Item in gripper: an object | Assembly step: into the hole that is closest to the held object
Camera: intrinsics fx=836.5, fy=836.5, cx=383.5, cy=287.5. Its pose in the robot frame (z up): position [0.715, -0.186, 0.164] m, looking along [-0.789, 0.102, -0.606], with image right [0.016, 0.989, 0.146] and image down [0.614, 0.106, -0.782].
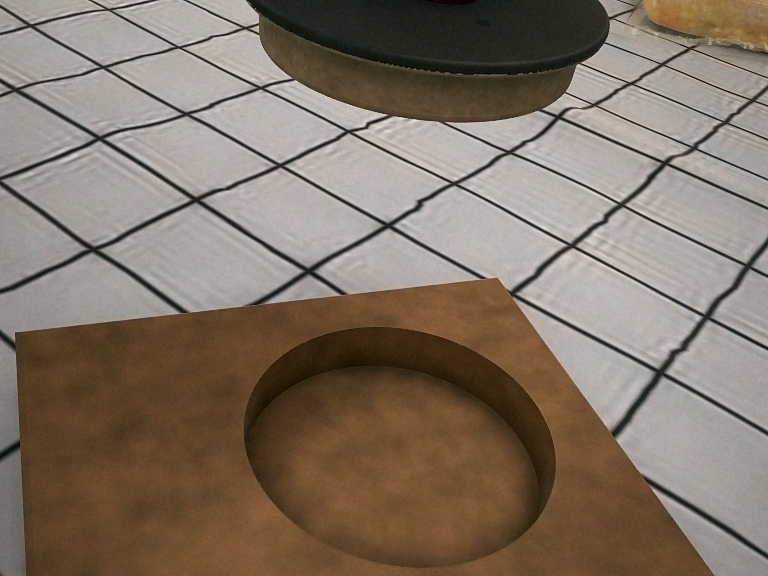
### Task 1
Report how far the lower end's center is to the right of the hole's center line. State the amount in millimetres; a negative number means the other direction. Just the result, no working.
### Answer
-11.2
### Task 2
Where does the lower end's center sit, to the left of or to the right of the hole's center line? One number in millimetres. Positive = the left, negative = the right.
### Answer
+11.2
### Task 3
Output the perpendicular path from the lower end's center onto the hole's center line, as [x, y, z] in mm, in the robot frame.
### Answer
[24.2, 7.6, 0.0]
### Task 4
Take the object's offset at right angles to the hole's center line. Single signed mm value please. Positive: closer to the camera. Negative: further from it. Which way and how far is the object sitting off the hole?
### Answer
-22.7
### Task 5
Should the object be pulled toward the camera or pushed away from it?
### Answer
pulled
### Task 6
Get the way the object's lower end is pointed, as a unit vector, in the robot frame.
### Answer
[-0.01, 0.02, -1.00]
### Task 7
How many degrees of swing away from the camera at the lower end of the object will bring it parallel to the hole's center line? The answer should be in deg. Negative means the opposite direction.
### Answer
-0.8
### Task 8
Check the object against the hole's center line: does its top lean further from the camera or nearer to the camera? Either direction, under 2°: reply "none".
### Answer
none
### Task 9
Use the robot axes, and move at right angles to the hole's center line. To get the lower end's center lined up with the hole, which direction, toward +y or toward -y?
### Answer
+y
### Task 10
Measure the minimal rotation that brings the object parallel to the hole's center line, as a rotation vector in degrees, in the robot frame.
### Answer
[-1, -1, 0]
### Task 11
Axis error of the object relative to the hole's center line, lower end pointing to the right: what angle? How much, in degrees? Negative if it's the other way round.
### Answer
+1.1
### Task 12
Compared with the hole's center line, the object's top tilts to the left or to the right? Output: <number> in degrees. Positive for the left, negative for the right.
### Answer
+1.1
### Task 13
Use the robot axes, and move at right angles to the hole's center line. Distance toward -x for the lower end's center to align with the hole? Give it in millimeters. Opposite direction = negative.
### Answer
-24.2
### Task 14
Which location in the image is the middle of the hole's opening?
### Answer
[401, 430]
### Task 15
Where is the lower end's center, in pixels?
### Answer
[416, 51]
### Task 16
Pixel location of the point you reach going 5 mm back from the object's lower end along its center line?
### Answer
[420, 22]
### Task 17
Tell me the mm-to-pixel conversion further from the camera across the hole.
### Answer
3.7
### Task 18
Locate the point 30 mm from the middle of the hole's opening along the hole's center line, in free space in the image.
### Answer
[429, 313]
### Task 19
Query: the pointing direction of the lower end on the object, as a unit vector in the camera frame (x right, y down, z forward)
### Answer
[-0.13, 0.78, 0.62]
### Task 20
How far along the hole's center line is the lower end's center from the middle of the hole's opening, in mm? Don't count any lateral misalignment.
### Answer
67.2 mm
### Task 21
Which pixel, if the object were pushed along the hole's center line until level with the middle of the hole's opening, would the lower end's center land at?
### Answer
[364, 344]
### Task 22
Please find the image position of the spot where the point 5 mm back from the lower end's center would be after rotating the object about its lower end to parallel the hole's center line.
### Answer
[421, 22]
